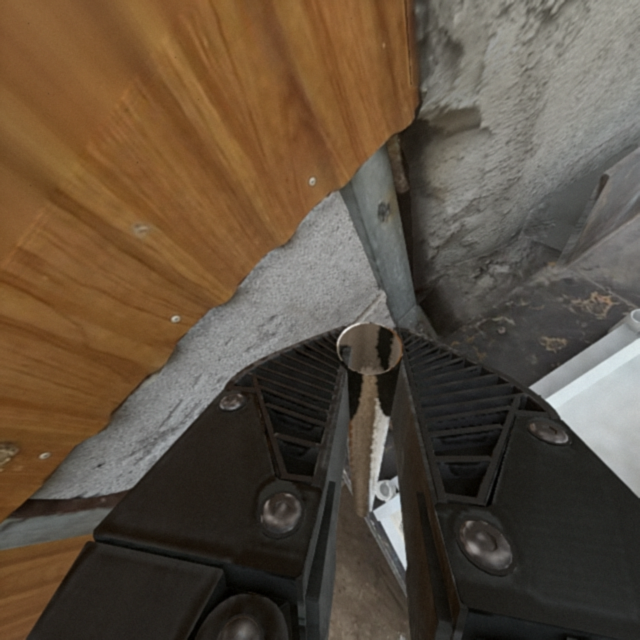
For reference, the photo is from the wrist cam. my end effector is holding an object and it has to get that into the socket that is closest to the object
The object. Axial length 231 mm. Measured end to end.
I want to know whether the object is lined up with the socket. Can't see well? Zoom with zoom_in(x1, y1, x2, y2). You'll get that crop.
zoom_in(300, 470, 400, 570)
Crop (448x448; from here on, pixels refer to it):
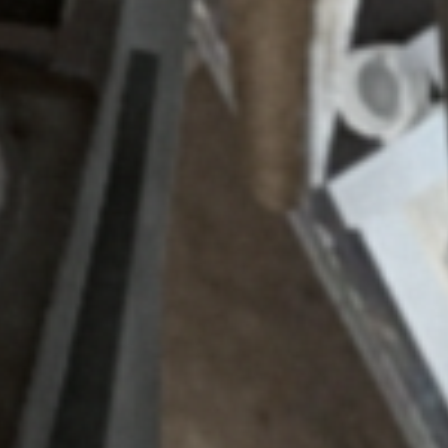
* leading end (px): (281, 161)
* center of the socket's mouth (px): (370, 91)
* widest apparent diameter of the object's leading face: 98 px
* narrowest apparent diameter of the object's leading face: 81 px
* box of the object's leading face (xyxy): [240, 114, 323, 211]
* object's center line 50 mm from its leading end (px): (283, 111)
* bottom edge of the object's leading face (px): (285, 211)
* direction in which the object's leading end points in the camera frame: [0.11, 0.66, 0.74]
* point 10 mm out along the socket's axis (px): (365, 93)
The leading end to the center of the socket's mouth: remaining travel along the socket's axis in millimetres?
Hard to tell from nearly end-on: about 109 to 150 mm. A look from the side would settle it.
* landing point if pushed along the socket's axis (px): (371, 118)
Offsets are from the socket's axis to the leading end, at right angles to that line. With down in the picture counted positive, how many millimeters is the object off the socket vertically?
6.3 mm
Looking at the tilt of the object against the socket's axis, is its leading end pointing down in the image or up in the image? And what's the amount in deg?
down, 13 degrees
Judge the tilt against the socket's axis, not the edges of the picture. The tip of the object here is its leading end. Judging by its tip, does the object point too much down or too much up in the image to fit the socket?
down
